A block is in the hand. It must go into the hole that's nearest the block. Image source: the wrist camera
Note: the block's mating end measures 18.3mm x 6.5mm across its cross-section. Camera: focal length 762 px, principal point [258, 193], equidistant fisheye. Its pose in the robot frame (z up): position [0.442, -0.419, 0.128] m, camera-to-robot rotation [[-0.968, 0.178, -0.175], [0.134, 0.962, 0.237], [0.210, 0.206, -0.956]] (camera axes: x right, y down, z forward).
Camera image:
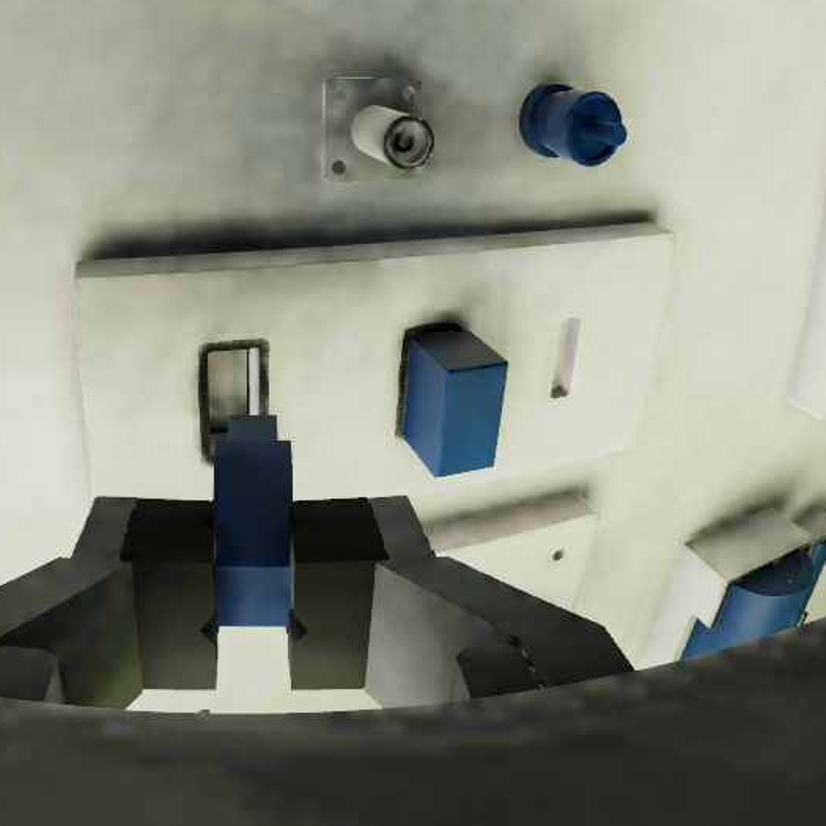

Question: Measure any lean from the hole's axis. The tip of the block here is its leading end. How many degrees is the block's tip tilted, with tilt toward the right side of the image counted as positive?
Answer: 11°
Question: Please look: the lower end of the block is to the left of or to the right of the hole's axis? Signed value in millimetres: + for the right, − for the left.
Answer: -1.2
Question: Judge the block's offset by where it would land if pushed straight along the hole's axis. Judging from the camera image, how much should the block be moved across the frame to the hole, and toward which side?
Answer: 1.2 mm toward the right
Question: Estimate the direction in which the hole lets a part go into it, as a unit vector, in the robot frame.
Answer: [0.00, 0.00, -1.00]
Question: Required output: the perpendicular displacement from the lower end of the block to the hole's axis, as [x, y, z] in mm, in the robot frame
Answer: [-1.5, 1.9, 0.0]
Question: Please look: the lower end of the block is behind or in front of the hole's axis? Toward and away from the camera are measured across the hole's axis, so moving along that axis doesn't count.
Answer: In front
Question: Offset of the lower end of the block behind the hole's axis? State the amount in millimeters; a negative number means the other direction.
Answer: -2.1
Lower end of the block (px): [252, 470]
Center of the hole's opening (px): [234, 405]
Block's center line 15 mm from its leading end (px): [252, 536]
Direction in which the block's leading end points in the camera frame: [-0.01, -0.23, 0.97]
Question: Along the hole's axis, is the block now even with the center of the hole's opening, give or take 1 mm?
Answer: No
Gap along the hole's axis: 23.0 mm
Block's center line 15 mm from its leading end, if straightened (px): [276, 532]
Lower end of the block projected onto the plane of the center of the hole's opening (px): [224, 397]
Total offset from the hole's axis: 2.4 mm
